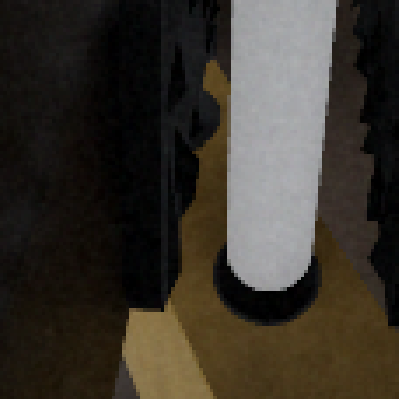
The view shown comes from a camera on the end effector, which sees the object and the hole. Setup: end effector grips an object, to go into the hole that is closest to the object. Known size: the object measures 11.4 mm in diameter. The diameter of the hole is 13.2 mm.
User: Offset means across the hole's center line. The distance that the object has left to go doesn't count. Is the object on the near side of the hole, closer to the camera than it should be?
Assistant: No
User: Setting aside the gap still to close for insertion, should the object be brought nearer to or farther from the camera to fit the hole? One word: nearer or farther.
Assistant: nearer
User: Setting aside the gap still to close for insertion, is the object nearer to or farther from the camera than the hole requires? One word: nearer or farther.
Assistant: farther
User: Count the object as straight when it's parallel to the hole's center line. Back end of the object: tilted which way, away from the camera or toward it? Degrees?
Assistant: Toward the camera, 4°
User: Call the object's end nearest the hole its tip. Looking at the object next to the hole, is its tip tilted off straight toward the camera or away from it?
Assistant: Its tip is tilted off away from the camera.
